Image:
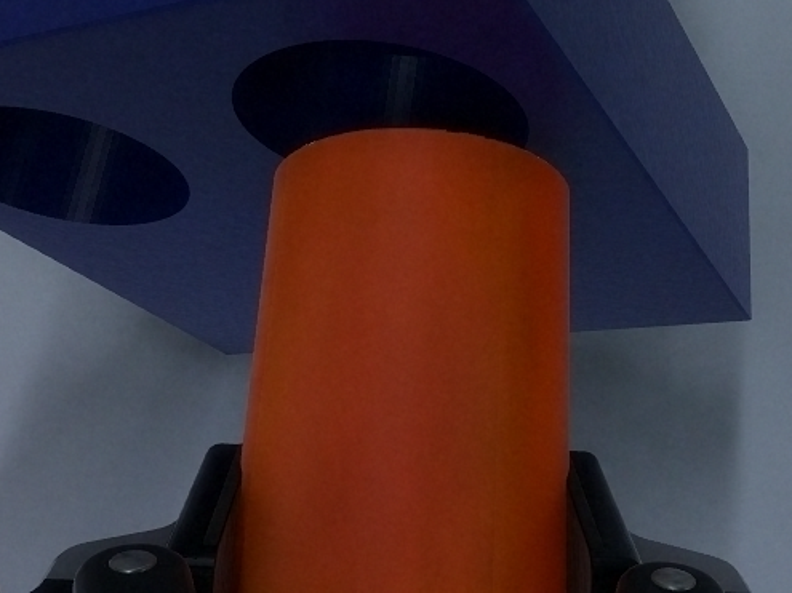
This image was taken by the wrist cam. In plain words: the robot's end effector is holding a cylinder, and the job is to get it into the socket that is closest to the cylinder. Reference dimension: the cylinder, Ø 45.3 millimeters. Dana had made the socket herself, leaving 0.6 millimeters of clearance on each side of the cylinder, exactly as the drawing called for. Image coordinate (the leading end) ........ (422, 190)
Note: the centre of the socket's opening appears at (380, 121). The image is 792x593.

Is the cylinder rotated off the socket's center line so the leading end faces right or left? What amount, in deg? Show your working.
Leading end at (422, 190)
50 mm back along its center line: (402, 528)
If it were straight, that would be at (381, 523)
The difference has a component of 22.1 px right
At about 7.38 px/mm, that's 22.1 / 7.38 = 3.0 mm
Its back end leans asin(3.0 / 50) = 3° that way, so its leading end points left
Answer: 3 degrees left
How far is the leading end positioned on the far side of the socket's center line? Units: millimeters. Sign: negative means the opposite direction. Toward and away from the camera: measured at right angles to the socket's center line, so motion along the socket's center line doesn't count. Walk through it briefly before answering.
Leading end at (422, 190), socket at (380, 121)
Gap along the axis ≈ 9.7 mm
Pushed straight in, it lands at (429, 135)
Its miss has a component of 6.9 px away from the camera
Scale that way ≈ 3.0 px/mm
Offset = 6.9 / 3.0 = 2.3 mm
Answer: +2.3
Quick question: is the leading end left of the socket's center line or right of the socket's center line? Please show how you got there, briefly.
Leading end at (422, 190), socket at (380, 121)
Gap along the axis ≈ 9.7 mm
Pushed straight in, it lands at (429, 135)
Its miss has a component of 50.0 px right
Scale that way ≈ 6.37 px/mm
Offset = 50.0 / 6.37 = 7.8 mm
Answer: right
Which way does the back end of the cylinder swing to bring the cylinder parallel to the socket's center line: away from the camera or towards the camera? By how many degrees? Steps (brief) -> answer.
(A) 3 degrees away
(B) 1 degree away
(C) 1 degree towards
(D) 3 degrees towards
Leading end at (422, 190)
50 mm back along its center line: (402, 528)
If it were straight, that would be at (381, 523)
The difference has a component of 3.1 px away from the camera
At about 1.36 px/mm, that's 3.1 / 1.36 = 2.3 mm
Its back end leans asin(2.3 / 50) = 3° that way, so its leading end points towards the camera
Answer: D
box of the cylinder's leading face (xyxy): [275, 126, 568, 241]
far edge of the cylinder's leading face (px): (412, 240)
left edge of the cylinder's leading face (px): (274, 179)
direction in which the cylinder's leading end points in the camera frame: [0.04, -0.90, 0.43]
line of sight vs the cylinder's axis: 67 degrees
